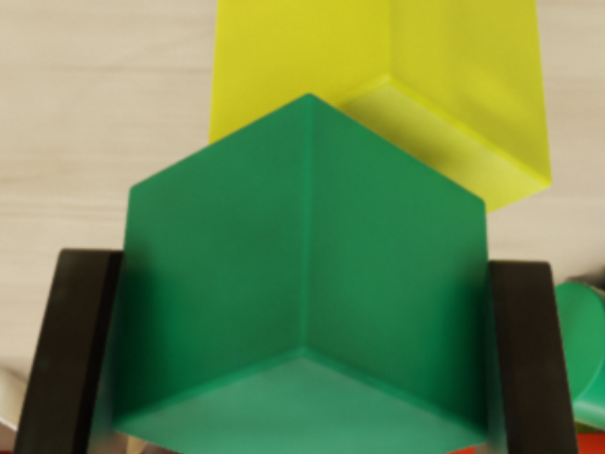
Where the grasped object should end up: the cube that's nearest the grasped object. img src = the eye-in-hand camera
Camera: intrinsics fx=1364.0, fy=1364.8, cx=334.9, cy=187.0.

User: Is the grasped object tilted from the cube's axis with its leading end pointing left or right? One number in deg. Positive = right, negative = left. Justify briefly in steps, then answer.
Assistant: Leading end at [308, 191]
20 mm back along its center line: [303, 352]
If it were straight, that would be at [305, 351]
The difference has a component of 1.2 px left
At about 9.37 px/mm, that's 1.2 / 9.37 = 0.1 mm
Its rear end leans asin(0.1 / 20) = 0° that way
So: 0
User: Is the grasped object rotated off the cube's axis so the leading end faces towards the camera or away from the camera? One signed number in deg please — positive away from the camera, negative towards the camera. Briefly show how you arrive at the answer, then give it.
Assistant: If it were straight, the grasped object would be seen about 59° from end-on
It's seen about 59° from end-on
Its rear end leans 59 - 59 = 0°
So: 0
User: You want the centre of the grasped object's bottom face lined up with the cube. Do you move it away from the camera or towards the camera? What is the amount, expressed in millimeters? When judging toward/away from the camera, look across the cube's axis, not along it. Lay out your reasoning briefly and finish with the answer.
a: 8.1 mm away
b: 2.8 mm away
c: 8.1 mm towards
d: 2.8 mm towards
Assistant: Leading end at [308, 191], cube at [380, 182]
Gap along the axis ≈ 3.0 mm
Pushed straight on, it lands at [308, 169]
Its miss has a component of 12.6 px towards the camera
Scale that way ≈ 4.56 px/mm
Offset = 12.6 / 4.56 = 2.8 mm
So: b
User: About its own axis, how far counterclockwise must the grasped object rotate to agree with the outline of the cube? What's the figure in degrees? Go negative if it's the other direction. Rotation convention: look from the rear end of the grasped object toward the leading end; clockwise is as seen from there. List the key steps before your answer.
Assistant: Across its leading end, its midline runs from [221, 232] to [404, 146]
Matched to the cube, that would run from [222, 232] to [404, 145]
So it's rolled about 0°
So: 0
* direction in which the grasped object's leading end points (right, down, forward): [0.01, -0.86, 0.52]
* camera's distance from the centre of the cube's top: 16.0 cm
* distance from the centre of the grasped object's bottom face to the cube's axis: 8.8 mm
